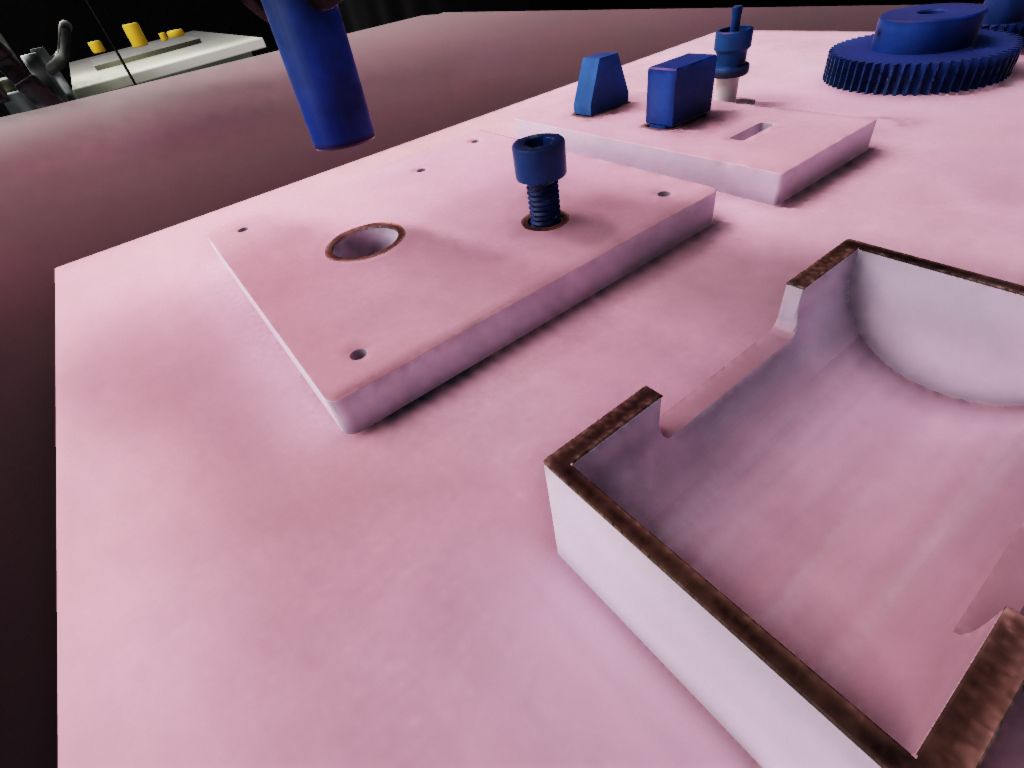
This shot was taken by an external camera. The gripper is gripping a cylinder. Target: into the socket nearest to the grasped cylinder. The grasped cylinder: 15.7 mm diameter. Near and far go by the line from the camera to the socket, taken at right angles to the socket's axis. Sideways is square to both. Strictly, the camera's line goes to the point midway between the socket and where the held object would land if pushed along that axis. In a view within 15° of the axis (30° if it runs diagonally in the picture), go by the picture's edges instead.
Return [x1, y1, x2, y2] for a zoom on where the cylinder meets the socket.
[150, 0, 550, 400]
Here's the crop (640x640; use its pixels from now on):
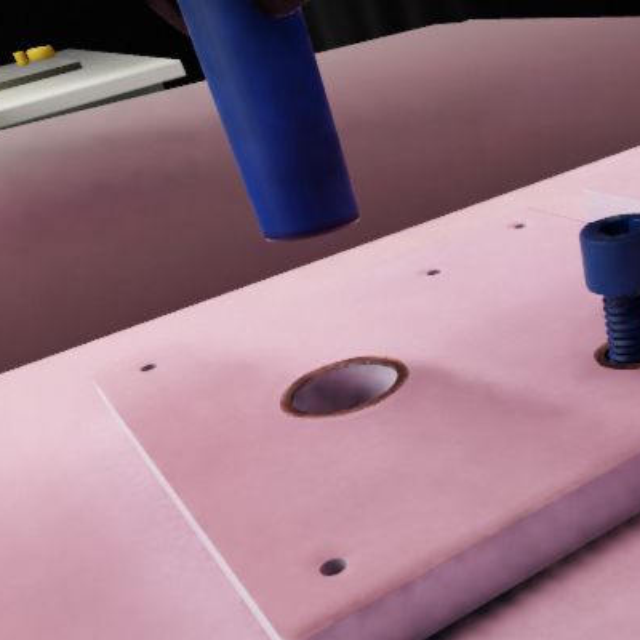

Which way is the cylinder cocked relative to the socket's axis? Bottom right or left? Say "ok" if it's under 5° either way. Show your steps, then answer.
Bottom at [313, 228]
20 mm back along its center line: [264, 79]
If it were straight, that would be at [262, 80]
The difference has a component of 2.4 px right
At about 7.1 px/mm, that's 2.4 / 7.1 = 0.3 mm
Its top leans asin(0.3 / 20) = 1° that way, so its bottom points left
Answer: ok

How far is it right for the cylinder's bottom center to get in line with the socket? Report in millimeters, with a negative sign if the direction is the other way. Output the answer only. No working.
-3.8

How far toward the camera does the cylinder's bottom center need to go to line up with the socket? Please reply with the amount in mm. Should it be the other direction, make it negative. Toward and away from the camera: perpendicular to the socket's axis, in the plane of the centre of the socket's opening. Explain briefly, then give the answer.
Bottom at [313, 228], socket at [344, 385]
Gap along the axis ≈ 22.8 mm
Pushed straight in, it lands at [360, 364]
Its miss has a component of 16.8 px away from the camera
Scale that way ≈ 2.25 px/mm
Offset = 16.8 / 2.25 = 7.5 mm
Answer: 7.5

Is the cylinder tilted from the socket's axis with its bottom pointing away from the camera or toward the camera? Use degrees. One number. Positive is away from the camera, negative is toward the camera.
-4

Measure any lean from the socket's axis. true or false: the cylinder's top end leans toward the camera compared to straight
false

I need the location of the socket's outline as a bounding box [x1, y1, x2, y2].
[291, 361, 397, 412]

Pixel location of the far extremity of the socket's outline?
[338, 366]

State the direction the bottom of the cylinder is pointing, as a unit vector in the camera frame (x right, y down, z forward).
[0.15, 0.78, 0.61]
